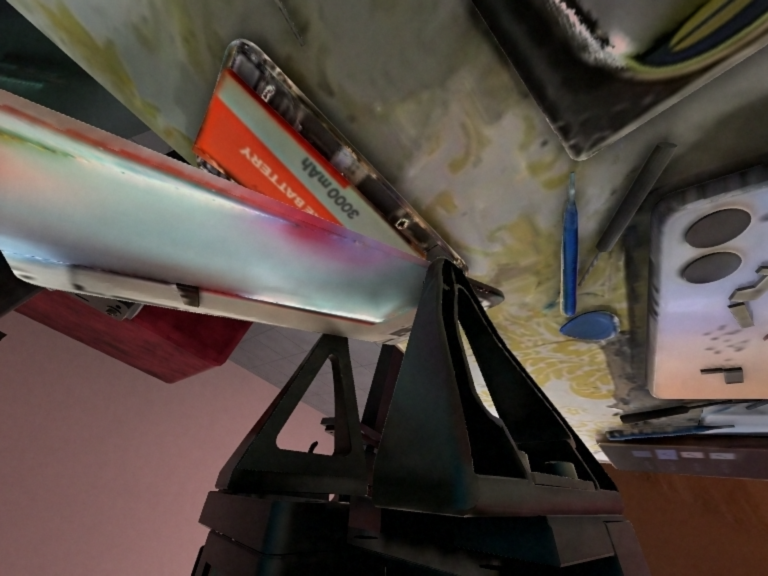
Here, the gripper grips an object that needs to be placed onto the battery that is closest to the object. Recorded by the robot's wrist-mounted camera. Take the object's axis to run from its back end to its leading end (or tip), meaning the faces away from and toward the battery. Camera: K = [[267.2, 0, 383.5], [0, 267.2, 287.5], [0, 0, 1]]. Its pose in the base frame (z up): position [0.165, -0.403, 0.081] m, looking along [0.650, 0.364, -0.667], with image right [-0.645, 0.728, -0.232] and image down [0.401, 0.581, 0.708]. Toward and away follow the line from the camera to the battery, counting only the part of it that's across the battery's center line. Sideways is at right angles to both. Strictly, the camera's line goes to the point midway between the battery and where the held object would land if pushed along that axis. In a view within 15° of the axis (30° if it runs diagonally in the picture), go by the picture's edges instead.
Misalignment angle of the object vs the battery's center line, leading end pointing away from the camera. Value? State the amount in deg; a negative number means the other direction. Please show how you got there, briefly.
Leading end at [319, 284]
10 mm back along its center line: [318, 307]
If it were straight, that would be at [308, 303]
The difference has a component of 0.3 px away from the camera
At about 1.5 px/mm, that's 0.3 / 1.5 = 0.2 mm
Its back end leans asin(0.2 / 10) = 1° that way, so its leading end points towards the camera
=> -1
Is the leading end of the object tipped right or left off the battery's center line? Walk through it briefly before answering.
Leading end at [319, 284]
10 mm back along its center line: [318, 307]
If it were straight, that would be at [308, 303]
The difference has a component of 10.8 px right
At about 2.67 px/mm, that's 10.8 / 2.67 = 4.0 mm
Its back end leans asin(4.0 / 10) = 24° that way, so its leading end points left
=> Left
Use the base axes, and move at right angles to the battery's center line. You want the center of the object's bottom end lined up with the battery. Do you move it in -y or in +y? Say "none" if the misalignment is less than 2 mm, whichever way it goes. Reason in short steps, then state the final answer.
Move right ≈ -20.4 mm, along [-0.11, 0.99, 0.00]
Move away from the camera ≈ 13.1 mm, along [0.99, 0.11, 0.00]
y: -20.4 × 0.99 + 13.1 × 0.11 = -18.8 mm
=> -y
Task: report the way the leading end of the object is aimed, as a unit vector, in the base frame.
[0.03, -0.40, -0.91]
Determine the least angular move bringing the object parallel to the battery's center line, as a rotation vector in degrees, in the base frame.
[24, 2, 0]
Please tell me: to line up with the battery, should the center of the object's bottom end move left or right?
Left
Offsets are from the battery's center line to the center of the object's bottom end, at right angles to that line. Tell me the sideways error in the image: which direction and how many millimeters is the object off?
Right, 20.4 mm
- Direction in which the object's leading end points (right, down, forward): [-0.10, -0.87, 0.48]
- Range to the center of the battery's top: 15.6 cm
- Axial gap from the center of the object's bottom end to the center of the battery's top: 52.9 mm
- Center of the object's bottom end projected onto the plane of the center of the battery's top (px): [358, 215]
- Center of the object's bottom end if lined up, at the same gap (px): [263, 272]
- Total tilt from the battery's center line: 24°
